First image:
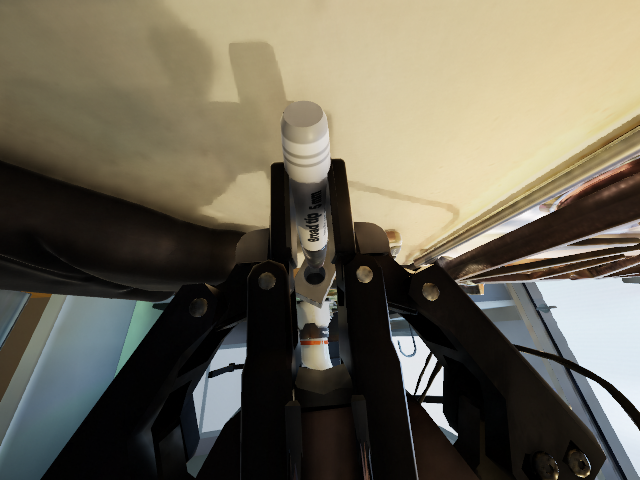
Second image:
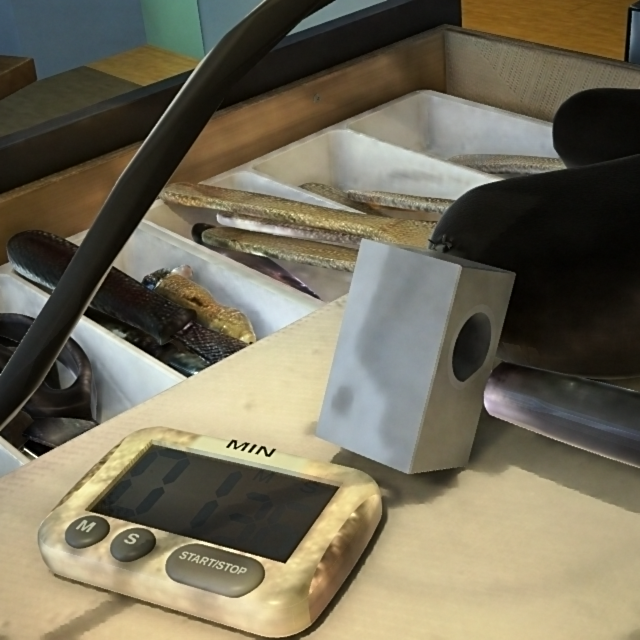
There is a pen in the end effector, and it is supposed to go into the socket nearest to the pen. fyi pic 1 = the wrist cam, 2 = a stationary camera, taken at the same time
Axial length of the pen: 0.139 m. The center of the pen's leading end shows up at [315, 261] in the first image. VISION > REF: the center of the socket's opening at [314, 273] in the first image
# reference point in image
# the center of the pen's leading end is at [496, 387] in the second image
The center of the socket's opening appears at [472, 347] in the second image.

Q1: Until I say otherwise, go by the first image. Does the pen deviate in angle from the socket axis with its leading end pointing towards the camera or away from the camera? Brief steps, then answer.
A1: Leading end at [315, 261]
50 mm back along its center line: [313, 239]
If it were straight, that would be at [314, 237]
The difference has a component of 2.4 px towards the camera
At about 1.31 px/mm, that's 2.4 / 1.31 = 1.8 mm
Its tail end leans asin(1.8 / 50) = 2° that way, so its leading end points away from the camera
Answer: away
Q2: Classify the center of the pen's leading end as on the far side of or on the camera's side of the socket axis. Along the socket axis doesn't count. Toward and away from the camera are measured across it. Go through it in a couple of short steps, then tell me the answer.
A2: The first image: leading end at [315, 261], socket at [314, 273]
The second image: leading end at [496, 387], socket at [472, 347]
Let g be the gap along the axis, d the offset away from the first image's camera, and s the offset to the right in the first image
s ≈ 1.7 mm
In the first image it looks 11.5 mm out along the axis: 0.27 g + 0.96 d - 0.02 s = 11.5
In the second image it looks 10.0 mm out along the axis: 0.89 g + 0.28 d - 0.37 s = 10.0
Solving: g = 9.0 mm, d = 9.5 mm
Answer: far side
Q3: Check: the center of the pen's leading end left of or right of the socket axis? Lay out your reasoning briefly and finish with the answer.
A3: Leading end at [315, 261], socket at [314, 273]
Gap along the axis ≈ 9.0 mm
Pushed straight in, it lands at [315, 264]
Its miss has a component of 1.8 px right
Scale that way ≈ 1.06 px/mm
Offset = 1.8 / 1.06 = 1.7 mm
Answer: right
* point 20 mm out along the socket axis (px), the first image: [314, 267]
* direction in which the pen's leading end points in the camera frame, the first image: [0.01, 0.39, 0.92]
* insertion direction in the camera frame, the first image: [0.00, 0.42, 0.91]
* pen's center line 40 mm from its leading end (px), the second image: [630, 426]
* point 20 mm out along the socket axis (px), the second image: [534, 367]
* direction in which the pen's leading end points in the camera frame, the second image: [-0.78, -0.22, 0.59]
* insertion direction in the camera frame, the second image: [-0.78, -0.26, 0.57]
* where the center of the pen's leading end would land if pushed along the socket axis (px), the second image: [469, 378]
